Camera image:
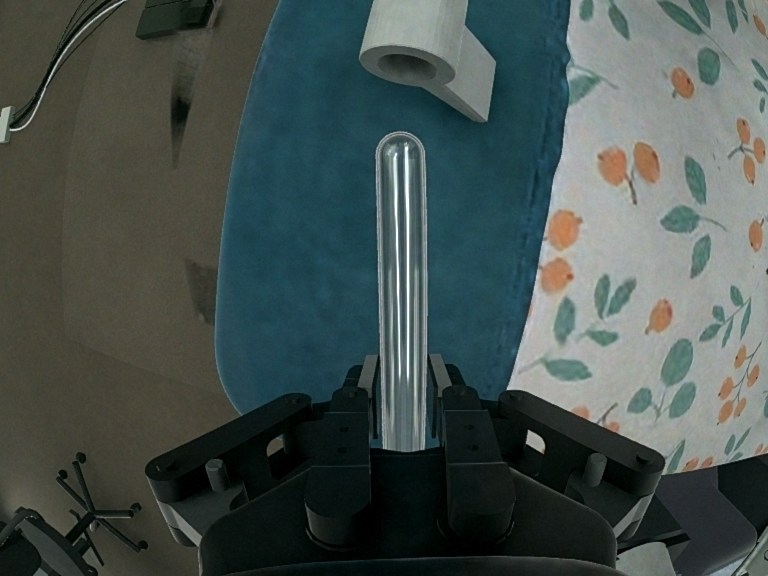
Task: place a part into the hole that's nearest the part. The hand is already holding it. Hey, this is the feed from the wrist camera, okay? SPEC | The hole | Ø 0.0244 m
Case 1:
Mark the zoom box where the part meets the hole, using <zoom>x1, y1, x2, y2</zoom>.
<zoom>190, 0, 540, 350</zoom>
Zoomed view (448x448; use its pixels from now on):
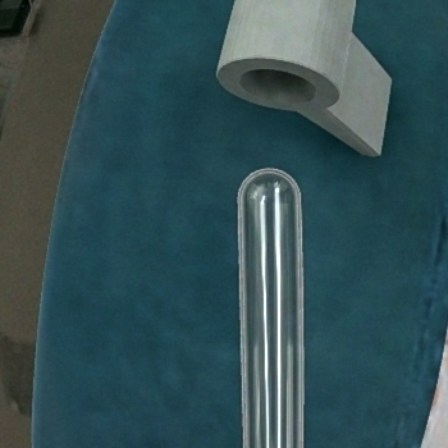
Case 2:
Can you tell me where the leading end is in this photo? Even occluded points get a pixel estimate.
(268, 169)
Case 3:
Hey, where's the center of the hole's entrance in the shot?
(277, 87)
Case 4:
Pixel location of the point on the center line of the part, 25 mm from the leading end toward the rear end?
(270, 246)
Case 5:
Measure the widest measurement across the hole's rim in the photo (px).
79 px
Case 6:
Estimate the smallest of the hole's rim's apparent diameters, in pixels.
31 px
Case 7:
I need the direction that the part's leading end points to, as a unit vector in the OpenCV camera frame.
[-0.02, -0.99, -0.17]
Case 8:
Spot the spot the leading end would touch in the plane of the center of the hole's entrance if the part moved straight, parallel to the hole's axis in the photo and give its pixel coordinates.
(283, 97)
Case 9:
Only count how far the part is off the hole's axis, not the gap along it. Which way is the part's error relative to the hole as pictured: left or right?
Right
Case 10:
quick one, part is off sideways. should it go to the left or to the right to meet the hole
to the left
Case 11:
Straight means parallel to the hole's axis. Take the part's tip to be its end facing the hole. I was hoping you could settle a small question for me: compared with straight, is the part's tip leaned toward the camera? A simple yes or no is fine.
No
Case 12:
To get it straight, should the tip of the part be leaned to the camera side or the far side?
Lean it 2° to the camera side.
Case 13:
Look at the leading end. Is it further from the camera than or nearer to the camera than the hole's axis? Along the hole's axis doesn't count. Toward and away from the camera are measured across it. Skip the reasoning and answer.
further
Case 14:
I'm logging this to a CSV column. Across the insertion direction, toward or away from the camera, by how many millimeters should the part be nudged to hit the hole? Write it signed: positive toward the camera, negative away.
7.4
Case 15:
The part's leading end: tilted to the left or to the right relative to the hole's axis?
left
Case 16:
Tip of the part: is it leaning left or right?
Left.
